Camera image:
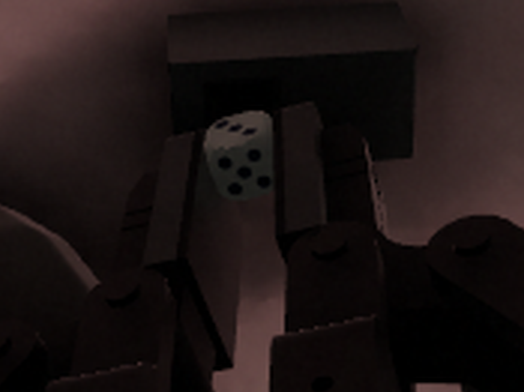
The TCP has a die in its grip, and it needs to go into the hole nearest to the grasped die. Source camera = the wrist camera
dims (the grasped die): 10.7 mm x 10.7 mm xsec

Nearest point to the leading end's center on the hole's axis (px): (247, 138)
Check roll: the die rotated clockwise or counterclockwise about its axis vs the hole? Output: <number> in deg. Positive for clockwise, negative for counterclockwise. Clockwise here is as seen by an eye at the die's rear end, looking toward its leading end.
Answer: -17
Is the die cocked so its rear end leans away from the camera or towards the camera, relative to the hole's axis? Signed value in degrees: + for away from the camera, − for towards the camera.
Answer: -2
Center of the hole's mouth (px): (243, 112)
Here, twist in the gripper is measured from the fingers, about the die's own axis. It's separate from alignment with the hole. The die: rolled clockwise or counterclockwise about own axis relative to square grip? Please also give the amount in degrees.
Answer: Counterclockwise, 1°
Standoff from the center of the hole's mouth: 8.5 mm
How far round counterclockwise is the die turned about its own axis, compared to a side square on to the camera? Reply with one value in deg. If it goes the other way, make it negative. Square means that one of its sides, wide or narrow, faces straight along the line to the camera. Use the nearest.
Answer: +22
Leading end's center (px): (247, 139)
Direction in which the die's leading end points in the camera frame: [0.09, -0.42, 0.90]
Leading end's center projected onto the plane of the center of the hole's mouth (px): (243, 114)
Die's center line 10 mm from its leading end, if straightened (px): (251, 171)
